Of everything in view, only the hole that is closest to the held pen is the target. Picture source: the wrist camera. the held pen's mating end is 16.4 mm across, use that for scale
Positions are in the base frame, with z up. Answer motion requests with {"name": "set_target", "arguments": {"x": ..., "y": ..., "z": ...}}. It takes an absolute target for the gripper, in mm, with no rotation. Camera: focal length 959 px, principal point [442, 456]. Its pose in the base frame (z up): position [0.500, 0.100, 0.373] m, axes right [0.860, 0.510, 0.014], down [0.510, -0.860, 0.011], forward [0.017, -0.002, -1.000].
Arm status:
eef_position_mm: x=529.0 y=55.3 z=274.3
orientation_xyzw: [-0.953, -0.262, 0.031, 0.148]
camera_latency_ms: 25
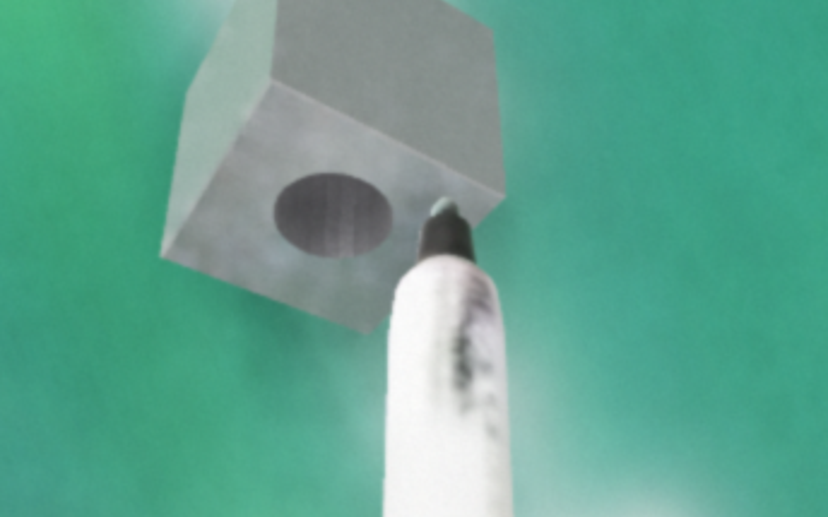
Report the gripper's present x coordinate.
529.0
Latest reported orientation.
[-0.953, -0.262, 0.031, 0.148]
